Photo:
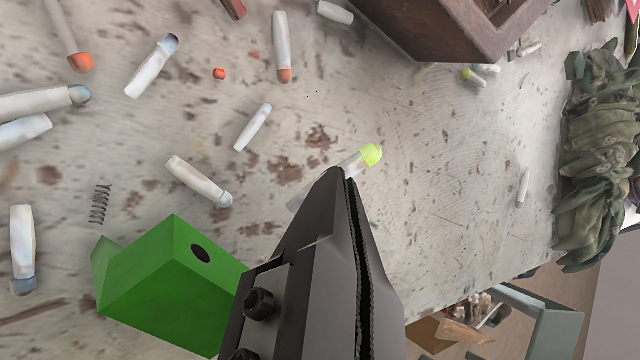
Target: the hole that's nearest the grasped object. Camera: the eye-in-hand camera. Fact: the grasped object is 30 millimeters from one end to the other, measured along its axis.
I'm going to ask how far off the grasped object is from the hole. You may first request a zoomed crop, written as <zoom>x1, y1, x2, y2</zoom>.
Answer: <zoom>150, 70, 440, 360</zoom>
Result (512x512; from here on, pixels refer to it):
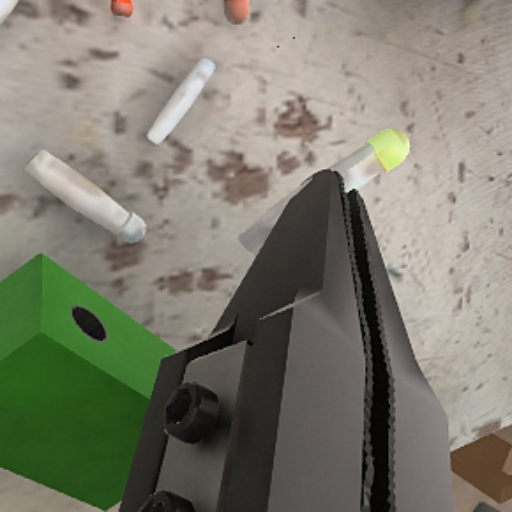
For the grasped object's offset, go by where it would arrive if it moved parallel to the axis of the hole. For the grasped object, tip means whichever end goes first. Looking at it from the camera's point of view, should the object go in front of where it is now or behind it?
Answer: front
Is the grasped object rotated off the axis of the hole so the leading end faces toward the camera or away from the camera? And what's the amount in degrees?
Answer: 1° away
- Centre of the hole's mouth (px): (89, 323)
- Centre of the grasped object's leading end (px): (245, 246)
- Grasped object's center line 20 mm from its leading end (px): (351, 173)
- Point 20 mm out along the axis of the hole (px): (191, 250)
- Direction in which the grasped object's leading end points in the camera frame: [-0.82, 0.57, 0.10]
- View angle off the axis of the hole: 64°
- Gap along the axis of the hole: 26.6 mm
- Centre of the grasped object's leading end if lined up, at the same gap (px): (226, 225)
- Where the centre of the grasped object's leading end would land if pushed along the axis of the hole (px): (111, 341)
